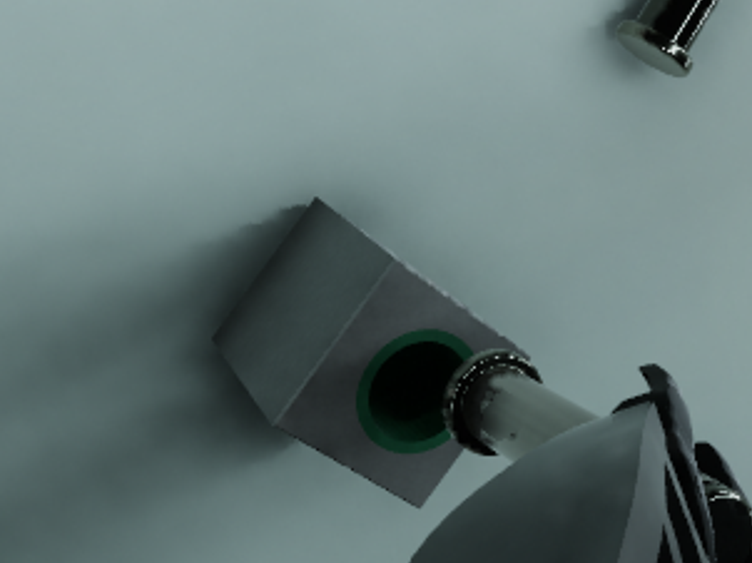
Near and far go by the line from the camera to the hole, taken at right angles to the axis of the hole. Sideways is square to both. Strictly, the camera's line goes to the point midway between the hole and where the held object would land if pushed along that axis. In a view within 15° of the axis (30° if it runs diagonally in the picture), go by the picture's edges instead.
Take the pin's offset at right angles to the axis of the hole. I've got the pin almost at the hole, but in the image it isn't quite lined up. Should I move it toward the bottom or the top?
bottom
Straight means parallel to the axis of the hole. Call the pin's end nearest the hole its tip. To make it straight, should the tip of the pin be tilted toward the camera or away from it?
The tip should be tilted 5.7° toward the camera.
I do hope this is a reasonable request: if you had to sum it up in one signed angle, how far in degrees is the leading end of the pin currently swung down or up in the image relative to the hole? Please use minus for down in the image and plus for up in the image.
-4.6°
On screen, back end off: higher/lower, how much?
Higher, 4.6°
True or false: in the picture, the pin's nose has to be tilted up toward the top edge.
True
